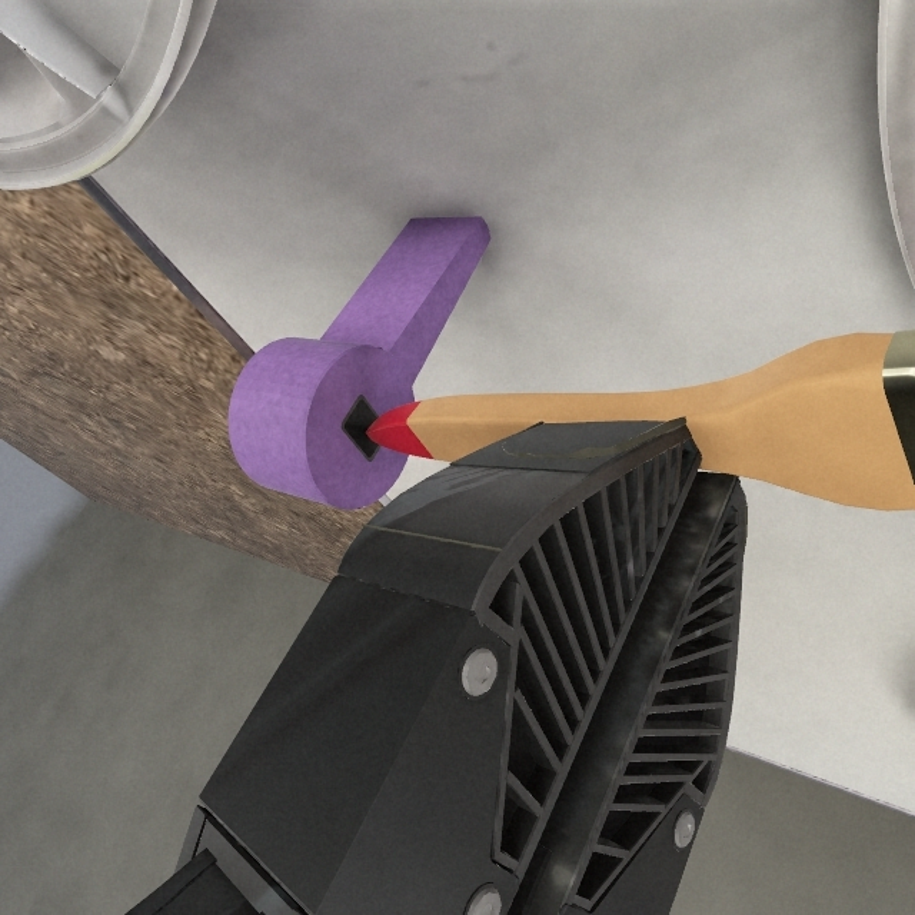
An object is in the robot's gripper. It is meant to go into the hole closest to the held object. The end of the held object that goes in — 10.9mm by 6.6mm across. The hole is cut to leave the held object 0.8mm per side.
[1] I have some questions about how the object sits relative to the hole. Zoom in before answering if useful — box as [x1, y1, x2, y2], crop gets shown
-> [310, 280, 570, 540]
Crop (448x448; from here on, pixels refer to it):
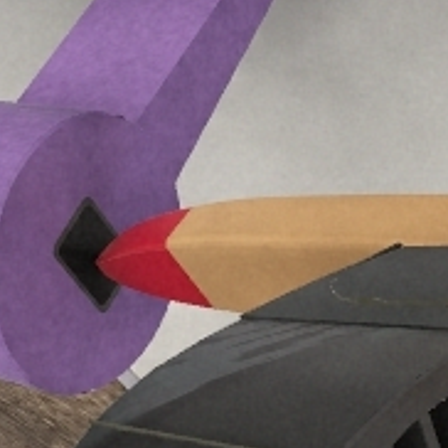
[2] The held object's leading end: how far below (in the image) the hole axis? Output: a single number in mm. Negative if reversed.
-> 0.1
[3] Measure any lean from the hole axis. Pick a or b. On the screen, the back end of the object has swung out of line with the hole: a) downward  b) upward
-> b
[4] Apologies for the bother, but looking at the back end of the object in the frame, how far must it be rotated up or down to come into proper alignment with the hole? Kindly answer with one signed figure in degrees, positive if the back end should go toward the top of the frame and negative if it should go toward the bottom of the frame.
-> -6°
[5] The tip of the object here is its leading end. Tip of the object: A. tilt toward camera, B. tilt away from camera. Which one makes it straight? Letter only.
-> A
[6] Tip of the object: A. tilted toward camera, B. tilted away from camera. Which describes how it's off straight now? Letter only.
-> B
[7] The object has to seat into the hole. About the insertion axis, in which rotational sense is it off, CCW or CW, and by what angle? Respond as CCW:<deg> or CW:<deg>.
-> CW:7
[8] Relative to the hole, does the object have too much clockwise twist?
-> Yes.
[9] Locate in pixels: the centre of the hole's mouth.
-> (95, 256)
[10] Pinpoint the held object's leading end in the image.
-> (109, 259)
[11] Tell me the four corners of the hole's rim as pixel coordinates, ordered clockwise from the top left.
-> (88, 201), (131, 259), (102, 308), (56, 252)
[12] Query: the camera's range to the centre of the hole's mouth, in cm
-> 15.9 cm
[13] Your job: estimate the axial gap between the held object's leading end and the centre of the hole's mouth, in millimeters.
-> 2.5 mm
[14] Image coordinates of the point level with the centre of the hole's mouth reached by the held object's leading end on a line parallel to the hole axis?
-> (95, 256)
